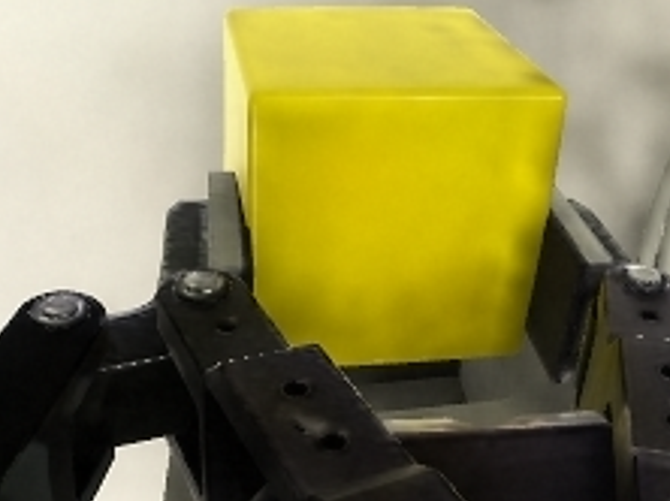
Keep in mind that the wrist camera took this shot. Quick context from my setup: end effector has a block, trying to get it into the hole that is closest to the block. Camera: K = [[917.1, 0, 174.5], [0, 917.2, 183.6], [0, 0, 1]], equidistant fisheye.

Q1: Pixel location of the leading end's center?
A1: [361, 291]

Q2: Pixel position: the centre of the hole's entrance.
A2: [362, 338]

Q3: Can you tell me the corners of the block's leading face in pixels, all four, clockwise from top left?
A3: [224, 234], [448, 226], [523, 358], [244, 375]

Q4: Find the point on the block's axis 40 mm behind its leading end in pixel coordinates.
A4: [377, 96]

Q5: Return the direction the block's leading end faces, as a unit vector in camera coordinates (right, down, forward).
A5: [0.02, 0.90, 0.44]

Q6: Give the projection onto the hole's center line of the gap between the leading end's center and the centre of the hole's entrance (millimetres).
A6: 12.9 mm

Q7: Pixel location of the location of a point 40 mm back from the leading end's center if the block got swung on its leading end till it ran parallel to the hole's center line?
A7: [350, 93]

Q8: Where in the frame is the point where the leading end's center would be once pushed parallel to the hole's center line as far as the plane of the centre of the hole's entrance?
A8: [363, 347]

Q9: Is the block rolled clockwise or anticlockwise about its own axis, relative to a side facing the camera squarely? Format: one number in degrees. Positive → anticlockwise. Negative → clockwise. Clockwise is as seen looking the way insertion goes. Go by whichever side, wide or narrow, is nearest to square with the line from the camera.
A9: 14

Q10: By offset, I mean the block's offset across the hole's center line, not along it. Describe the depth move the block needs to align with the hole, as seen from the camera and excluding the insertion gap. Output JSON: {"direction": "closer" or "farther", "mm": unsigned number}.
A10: {"direction": "farther", "mm": 3.5}

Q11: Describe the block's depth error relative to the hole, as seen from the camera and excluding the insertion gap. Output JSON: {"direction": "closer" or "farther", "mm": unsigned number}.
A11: {"direction": "closer", "mm": 3.5}

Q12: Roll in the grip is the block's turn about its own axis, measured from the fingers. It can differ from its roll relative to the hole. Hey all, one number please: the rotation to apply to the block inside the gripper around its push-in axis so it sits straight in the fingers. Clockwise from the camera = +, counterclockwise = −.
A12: 3°

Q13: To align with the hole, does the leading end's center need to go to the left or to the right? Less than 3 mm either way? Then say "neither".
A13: neither

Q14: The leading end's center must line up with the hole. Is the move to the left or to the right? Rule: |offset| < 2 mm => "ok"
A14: ok

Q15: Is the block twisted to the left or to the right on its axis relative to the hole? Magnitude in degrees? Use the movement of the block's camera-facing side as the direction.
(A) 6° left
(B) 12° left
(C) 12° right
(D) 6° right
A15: D

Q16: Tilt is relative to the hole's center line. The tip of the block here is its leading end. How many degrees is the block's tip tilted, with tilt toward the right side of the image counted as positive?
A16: -7°
